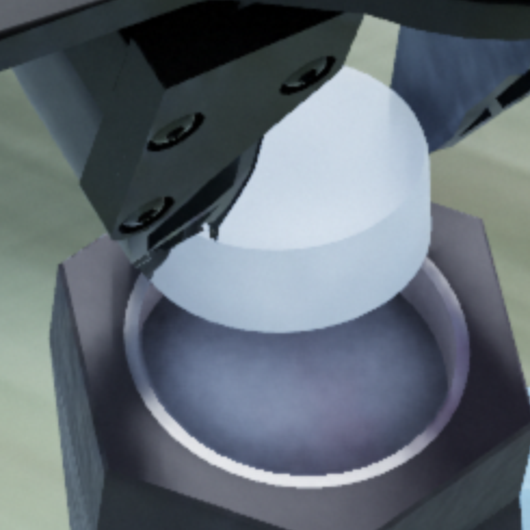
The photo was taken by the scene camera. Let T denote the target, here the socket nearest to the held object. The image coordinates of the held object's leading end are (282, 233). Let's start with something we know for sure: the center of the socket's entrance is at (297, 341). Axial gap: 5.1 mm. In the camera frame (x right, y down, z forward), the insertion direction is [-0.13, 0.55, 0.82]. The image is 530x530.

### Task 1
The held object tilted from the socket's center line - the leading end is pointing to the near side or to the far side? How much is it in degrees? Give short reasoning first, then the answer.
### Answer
If it were straight, the held object would be seen about 36° from end-on
It's seen about 48° from end-on
Its back end leans 48 - 36 = 12° to the far side, so its leading end points to the near side
Answer: 12° to the near side
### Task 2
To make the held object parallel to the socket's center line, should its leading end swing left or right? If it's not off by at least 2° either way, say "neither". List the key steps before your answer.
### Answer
Leading end at (282, 233)
10 mm back along its center line: (280, 165)
If it were straight, that would be at (292, 180)
The difference has a component of 14.5 px left
At about 9.27 px/mm, that's 14.5 / 9.27 = 1.6 mm
Its back end leans asin(1.6 / 10) = 9° that way, so its leading end points right
Answer: left
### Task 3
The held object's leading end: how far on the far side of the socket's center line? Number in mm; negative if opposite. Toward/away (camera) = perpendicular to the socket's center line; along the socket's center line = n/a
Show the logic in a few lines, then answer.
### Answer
Leading end at (282, 233), socket at (297, 341)
Gap along the axis ≈ 5.1 mm
Pushed straight in, it lands at (278, 260)
Its miss has a component of 76.6 px to the far side
Scale that way ≈ 7.48 px/mm
Offset = 76.6 / 7.48 = 10.2 mm
Answer: +10.2
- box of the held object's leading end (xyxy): [135, 135, 430, 334]
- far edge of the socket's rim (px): (320, 213)
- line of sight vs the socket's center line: 35°
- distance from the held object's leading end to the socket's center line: 10.9 mm
